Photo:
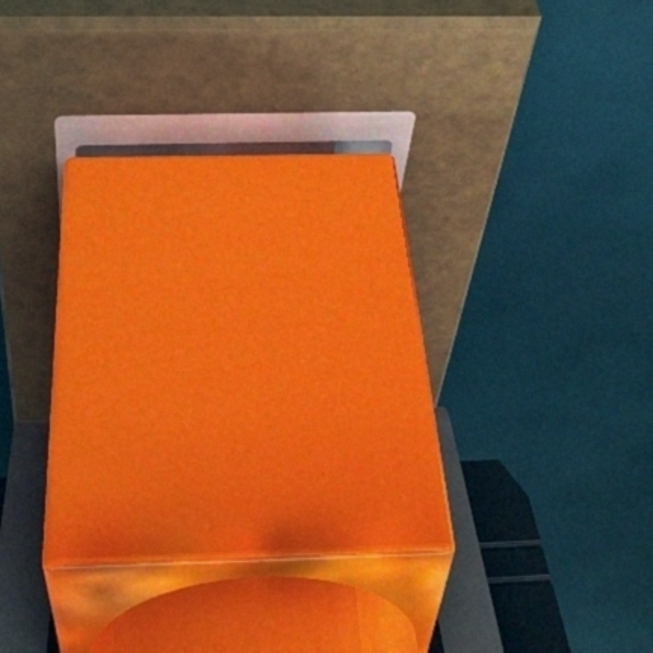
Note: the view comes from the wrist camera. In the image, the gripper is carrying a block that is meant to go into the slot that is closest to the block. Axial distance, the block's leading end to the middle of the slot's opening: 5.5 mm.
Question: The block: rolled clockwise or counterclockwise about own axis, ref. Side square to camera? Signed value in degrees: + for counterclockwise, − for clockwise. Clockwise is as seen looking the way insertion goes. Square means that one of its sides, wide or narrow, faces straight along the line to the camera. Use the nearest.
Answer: -2
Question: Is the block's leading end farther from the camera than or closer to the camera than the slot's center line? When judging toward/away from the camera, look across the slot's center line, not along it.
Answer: Closer
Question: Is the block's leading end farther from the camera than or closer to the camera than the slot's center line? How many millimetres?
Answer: Closer, 5.4 mm
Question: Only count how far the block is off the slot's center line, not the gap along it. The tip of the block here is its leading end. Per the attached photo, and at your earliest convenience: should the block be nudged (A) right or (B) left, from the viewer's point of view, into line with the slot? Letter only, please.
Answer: B
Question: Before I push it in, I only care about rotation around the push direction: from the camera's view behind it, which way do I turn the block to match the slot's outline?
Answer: Clockwise
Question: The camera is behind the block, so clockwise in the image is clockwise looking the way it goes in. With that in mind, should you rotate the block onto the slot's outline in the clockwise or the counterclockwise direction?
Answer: Rotate it in the clockwise direction.
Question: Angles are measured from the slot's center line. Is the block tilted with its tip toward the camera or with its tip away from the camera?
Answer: It's tilted 2° with its tip toward the camera.
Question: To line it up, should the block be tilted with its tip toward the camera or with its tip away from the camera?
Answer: Tilt it 2° with its tip away from the camera.
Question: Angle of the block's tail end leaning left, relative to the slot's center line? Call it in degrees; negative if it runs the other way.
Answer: 4
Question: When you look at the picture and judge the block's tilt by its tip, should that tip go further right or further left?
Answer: The tip should go further left.
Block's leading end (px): (229, 360)
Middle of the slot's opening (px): (221, 353)
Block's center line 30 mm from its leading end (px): (241, 616)
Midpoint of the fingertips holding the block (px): (235, 520)
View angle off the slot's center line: 50 deg
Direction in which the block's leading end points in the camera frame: [-0.08, -0.78, 0.62]
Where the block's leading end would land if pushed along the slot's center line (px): (224, 321)
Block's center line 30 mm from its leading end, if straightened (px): (262, 608)
